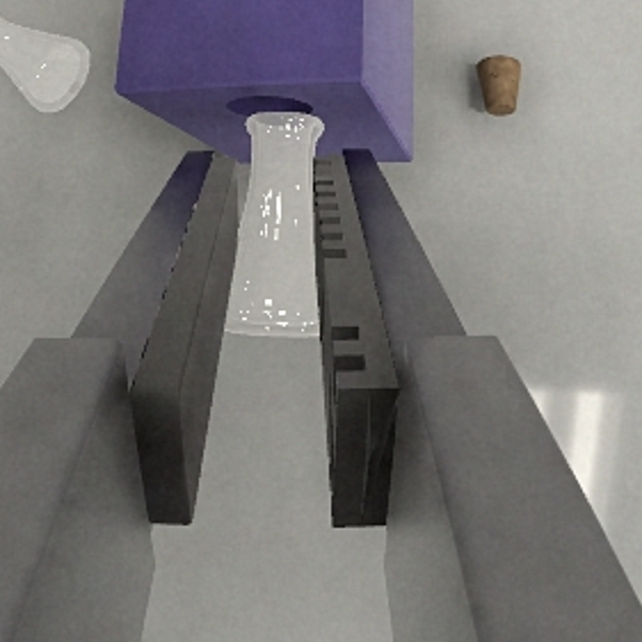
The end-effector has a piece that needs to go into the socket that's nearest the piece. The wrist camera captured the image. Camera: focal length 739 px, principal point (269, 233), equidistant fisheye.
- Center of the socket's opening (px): (269, 108)
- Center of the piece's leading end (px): (285, 119)
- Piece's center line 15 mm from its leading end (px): (279, 231)
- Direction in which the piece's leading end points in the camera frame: [0.05, -0.99, 0.10]
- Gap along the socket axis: 2.5 mm
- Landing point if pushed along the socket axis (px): (286, 101)
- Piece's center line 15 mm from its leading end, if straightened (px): (279, 231)
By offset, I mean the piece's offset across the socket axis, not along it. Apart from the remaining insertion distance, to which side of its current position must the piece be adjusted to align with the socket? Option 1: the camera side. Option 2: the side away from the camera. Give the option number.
2
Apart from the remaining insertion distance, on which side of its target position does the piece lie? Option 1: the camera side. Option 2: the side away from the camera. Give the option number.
1
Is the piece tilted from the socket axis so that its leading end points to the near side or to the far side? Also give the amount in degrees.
0 deg
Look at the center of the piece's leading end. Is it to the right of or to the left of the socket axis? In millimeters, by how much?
Right, 2.3 mm
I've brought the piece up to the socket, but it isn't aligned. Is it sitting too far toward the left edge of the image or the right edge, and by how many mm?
The right edge, 2.3 mm
